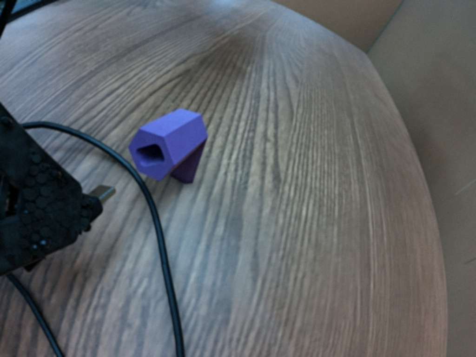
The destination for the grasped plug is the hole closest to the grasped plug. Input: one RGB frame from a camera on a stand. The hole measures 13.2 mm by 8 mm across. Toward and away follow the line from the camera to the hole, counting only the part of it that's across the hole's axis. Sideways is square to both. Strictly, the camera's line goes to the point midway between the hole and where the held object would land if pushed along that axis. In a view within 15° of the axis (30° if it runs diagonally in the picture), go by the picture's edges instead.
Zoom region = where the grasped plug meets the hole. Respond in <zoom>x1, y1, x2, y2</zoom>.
<zoom>70, 110, 200, 240</zoom>
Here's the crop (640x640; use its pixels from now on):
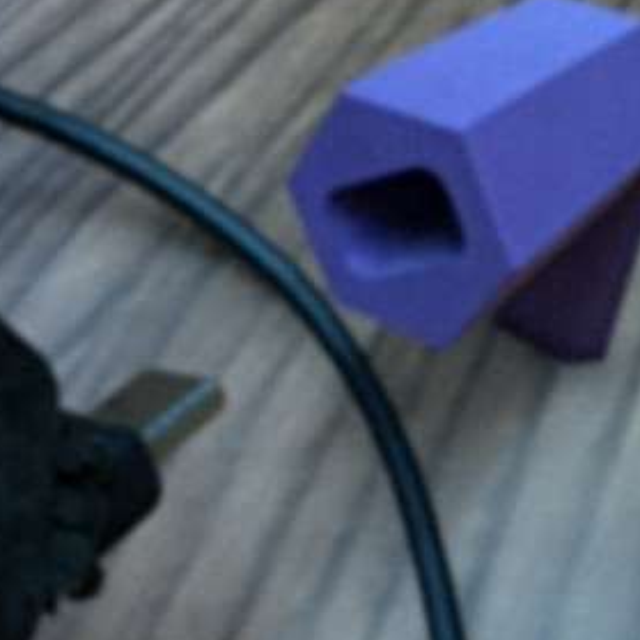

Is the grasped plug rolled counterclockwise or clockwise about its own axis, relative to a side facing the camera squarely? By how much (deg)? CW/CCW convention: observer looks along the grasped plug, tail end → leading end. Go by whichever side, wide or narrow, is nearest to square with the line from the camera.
clockwise, 27.5°

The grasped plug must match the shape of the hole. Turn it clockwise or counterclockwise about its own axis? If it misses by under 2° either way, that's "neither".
counterclockwise

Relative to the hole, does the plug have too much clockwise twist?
Yes.

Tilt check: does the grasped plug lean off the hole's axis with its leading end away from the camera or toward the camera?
toward

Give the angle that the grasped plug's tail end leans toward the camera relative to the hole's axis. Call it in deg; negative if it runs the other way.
-4.5

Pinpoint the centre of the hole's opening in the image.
(392, 224)

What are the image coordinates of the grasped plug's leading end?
(190, 383)

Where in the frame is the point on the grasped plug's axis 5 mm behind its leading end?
(136, 425)

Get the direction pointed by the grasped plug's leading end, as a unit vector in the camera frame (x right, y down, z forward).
[0.33, -0.49, 0.80]

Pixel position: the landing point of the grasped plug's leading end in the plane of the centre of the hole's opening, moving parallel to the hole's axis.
(394, 230)

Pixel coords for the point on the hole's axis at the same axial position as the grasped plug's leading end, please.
(187, 376)
